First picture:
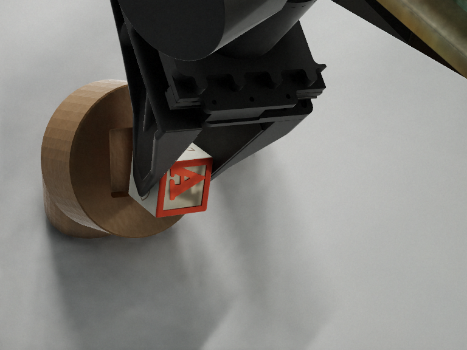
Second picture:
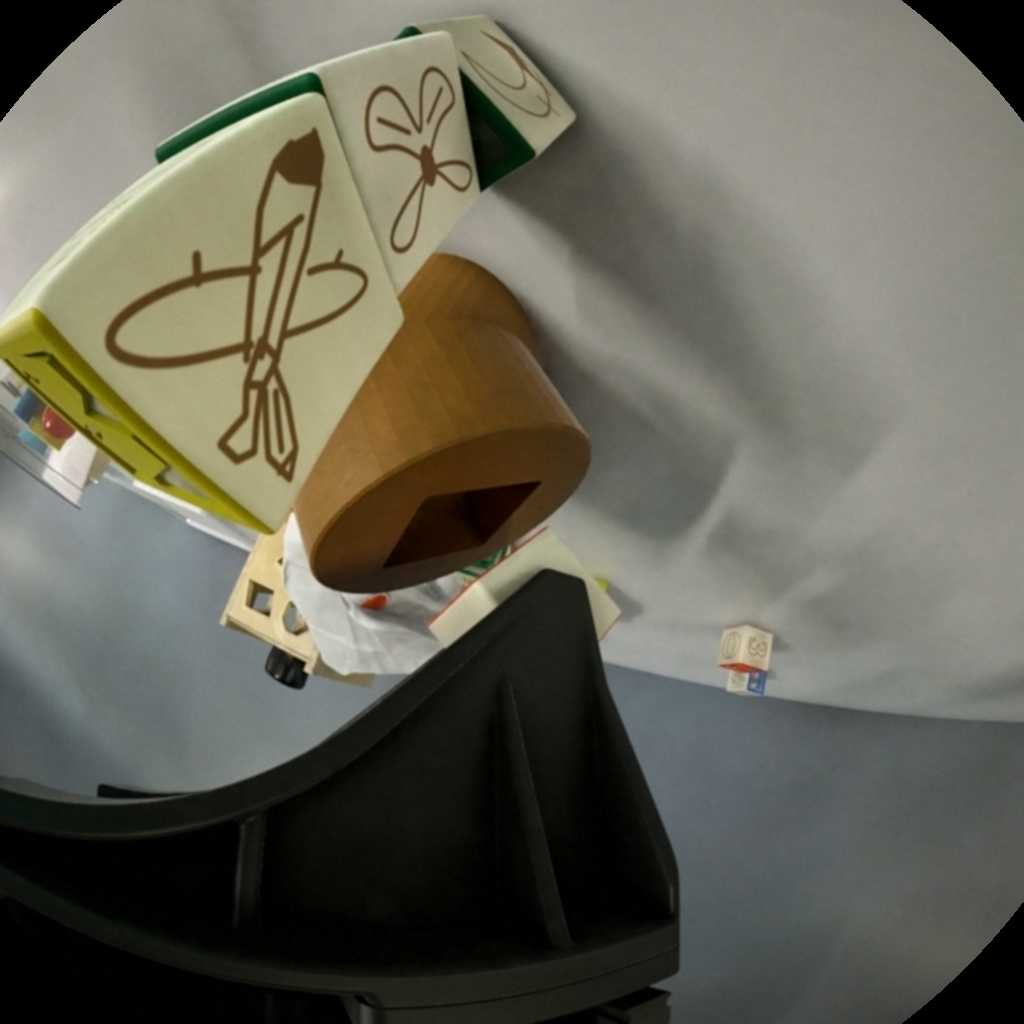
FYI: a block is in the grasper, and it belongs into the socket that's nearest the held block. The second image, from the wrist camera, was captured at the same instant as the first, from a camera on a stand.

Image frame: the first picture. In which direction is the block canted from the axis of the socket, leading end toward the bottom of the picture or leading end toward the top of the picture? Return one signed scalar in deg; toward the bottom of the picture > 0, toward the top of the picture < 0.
-16

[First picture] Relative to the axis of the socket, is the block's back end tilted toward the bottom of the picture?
Yes

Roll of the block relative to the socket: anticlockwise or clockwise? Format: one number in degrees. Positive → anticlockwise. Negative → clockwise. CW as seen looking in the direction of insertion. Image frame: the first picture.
1

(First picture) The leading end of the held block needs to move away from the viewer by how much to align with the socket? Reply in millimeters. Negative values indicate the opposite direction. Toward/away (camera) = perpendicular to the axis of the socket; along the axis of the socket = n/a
0

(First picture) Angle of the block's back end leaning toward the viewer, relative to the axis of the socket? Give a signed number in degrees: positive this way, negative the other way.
-4

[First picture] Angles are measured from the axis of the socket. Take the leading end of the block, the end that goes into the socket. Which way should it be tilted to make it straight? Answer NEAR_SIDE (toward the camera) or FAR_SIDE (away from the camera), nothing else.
FAR_SIDE
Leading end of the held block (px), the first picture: [155, 164]
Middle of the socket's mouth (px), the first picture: [140, 161]
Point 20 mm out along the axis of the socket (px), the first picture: [159, 164]
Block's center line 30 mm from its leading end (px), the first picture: [184, 188]
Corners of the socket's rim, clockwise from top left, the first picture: [109, 129], [169, 124], [171, 191], [111, 198]
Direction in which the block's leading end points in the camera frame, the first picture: [-0.52, -0.39, 0.76]
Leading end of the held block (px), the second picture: [486, 576]
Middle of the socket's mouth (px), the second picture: [459, 526]
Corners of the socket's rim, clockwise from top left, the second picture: [424, 496], [543, 480], [483, 545], [380, 569]
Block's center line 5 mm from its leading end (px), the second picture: [498, 590]
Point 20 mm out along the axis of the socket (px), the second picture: [491, 592]
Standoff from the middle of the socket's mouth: 16 mm
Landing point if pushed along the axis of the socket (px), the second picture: [461, 525]
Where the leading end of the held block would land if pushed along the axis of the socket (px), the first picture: [141, 161]
